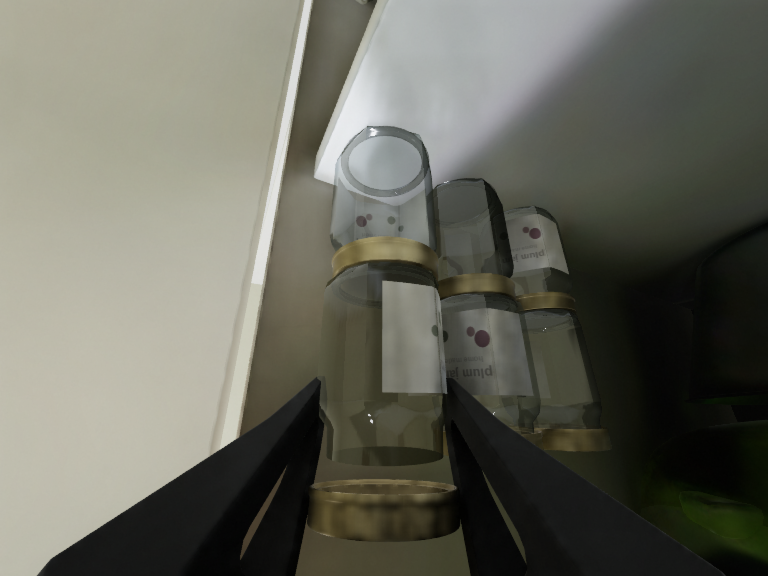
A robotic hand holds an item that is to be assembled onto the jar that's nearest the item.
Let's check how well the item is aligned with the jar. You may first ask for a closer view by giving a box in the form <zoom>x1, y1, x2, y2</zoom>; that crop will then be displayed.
<zoom>280, 326, 530, 576</zoom>
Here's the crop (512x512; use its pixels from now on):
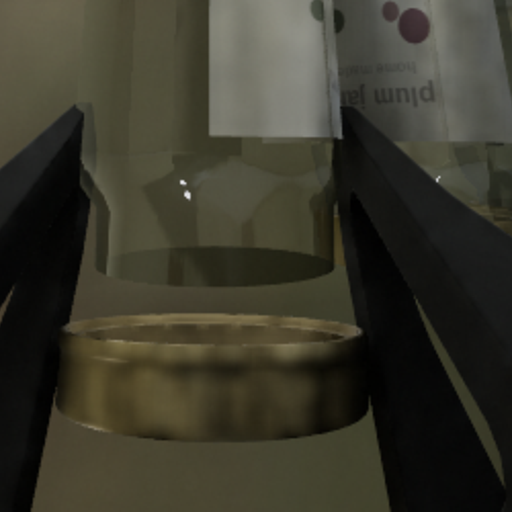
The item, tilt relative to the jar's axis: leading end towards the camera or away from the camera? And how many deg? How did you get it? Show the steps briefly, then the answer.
Leading end at [212, 326]
10 mm back along its center line: [212, 406]
If it were straight, that would be at [212, 403]
The difference has a component of 3.6 px towards the camera
At about 2.59 px/mm, that's 3.6 / 2.59 = 1.4 mm
Its back end leans asin(1.4 / 10) = 8° that way, so its leading end points away from the camera
So: 8 degrees away
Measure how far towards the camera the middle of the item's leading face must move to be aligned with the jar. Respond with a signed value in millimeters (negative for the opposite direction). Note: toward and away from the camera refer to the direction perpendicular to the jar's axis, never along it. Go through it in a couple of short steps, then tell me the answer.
Leading end at [212, 326], jar at [214, 263]
Gap along the axis ≈ 7.8 mm
Pushed straight on, it lands at [212, 269]
Its miss has a component of 6.3 px towards the camera
Scale that way ≈ 1.03 px/mm
Offset = 6.3 / 1.03 = 6.1 mm
So: -6.1
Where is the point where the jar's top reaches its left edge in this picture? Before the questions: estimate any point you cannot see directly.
[95, 262]
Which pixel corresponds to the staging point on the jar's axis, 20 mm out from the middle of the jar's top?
[214, 405]
